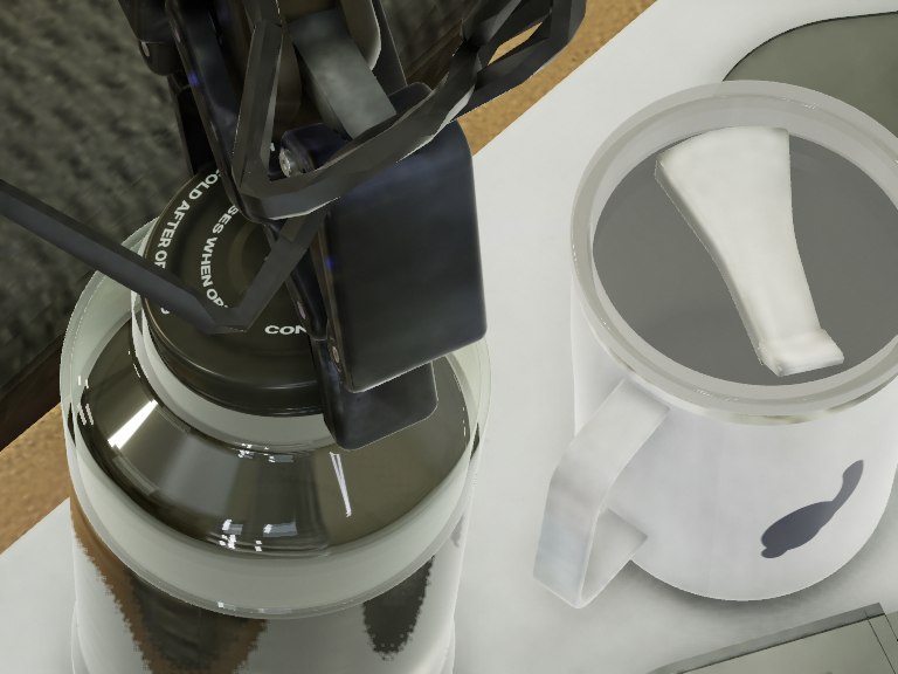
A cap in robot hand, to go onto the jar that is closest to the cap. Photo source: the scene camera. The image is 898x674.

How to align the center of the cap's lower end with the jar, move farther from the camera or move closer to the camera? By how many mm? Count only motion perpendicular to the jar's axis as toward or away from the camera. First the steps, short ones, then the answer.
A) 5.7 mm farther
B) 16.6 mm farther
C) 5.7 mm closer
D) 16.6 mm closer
Bottom at (312, 280), jar at (281, 288)
Gap along the axis ≈ 12.2 mm
Pushed straight on, it lands at (310, 313)
Its miss has a component of 23.8 px closer to the camera
Scale that way ≈ 4.2 px/mm
Offset = 23.8 / 4.2 = 5.7 mm
Final answer: A
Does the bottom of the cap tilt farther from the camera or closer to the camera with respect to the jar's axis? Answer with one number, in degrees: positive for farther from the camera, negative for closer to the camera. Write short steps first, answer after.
Bottom at (312, 280)
10 mm back along its center line: (301, 248)
If it were straight, that would be at (314, 253)
The difference has a component of 4.6 px farther from the camera
At about 4.3 px/mm, that's 4.6 / 4.3 = 1.1 mm
Its upper end leans asin(1.1 / 10) = 6° that way, so its bottom points closer to the camera
Final answer: -6
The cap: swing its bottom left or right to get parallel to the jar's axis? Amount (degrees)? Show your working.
Bottom at (312, 280)
10 mm back along its center line: (301, 248)
If it were straight, that would be at (314, 253)
The difference has a component of 13.9 px left
At about 5.14 px/mm, that's 13.9 / 5.14 = 2.7 mm
Its upper end leans asin(2.7 / 10) = 16° that way, so its bottom points right
Final answer: left, 16 degrees
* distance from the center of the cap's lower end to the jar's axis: 8.4 mm
